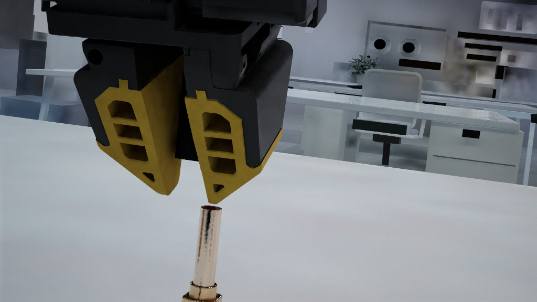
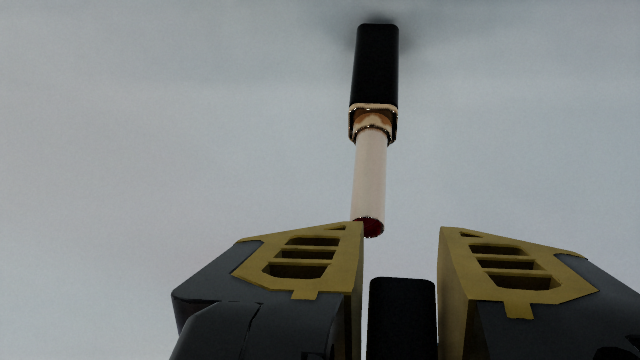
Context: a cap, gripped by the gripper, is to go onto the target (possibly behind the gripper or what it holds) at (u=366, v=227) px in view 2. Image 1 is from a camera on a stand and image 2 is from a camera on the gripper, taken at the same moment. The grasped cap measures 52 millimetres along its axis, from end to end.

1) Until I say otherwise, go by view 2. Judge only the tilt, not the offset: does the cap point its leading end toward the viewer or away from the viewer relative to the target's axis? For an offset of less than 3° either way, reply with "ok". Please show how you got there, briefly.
Leading end at [400, 295]
10 mm back along its center line: [400, 334]
If it were straight, that would be at [400, 334]
The difference has a component of 0.1 px toward the viewer
At about 2.2 px/mm, that's 0.1 / 2.2 = 0.0 mm
Its back end leans asin(0.0 / 10) = 0° that way
Answer: ok

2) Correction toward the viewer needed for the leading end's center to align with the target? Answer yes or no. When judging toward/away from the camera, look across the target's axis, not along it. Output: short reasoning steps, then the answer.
View 2: leading end at [400, 295], target at [366, 227]
View 1: leading end at [195, 158], target at [211, 207]
Let g be the gap along the axis, d the offset away from view 2's camera, and s the offset to the right in view 2
s ≈ 8.8 mm
In view 2 it looks 15.1 mm out along the axis: 0.79 g + 0.61 d - 0.02 s = 15.1
In view 1 it looks 19.9 mm out along the axis: 0.98 g + 0.19 d + 0.06 s = 19.9
Solving: g = 19.9 mm, d = -0.7 mm
Answer: No
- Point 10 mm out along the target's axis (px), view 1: [213, 184]
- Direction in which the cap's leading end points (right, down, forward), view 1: [-0.10, 0.99, 0.12]
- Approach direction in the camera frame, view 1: [-0.11, 0.99, 0.12]
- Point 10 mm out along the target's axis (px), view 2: [364, 260]
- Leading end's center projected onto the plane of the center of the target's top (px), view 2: [401, 227]
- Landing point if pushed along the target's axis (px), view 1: [191, 204]

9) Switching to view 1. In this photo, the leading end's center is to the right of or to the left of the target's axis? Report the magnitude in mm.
Left, 8.6 mm

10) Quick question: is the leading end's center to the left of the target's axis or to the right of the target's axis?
Left

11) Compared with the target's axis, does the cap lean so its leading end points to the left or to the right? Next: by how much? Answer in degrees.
0°
